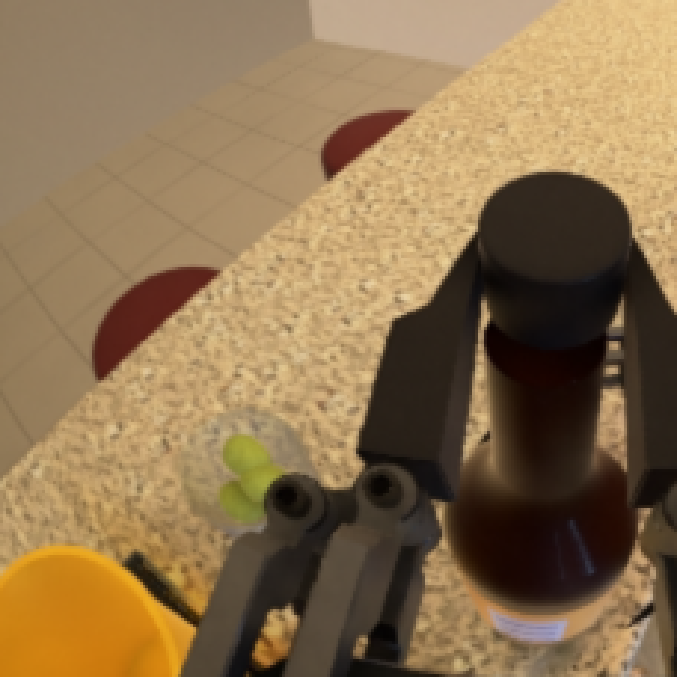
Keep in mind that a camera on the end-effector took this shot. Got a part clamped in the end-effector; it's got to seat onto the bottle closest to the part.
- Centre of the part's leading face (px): (552, 291)
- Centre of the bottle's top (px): (546, 334)
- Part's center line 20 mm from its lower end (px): (555, 233)
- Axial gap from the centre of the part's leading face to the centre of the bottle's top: 5.5 mm
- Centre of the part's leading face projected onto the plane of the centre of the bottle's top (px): (551, 307)
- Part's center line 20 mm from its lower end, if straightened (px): (555, 225)
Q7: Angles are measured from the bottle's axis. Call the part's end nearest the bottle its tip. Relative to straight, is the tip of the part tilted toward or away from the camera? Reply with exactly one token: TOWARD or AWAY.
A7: AWAY
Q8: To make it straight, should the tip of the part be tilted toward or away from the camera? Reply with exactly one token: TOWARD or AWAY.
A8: TOWARD
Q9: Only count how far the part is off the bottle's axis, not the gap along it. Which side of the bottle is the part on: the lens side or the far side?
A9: the far side
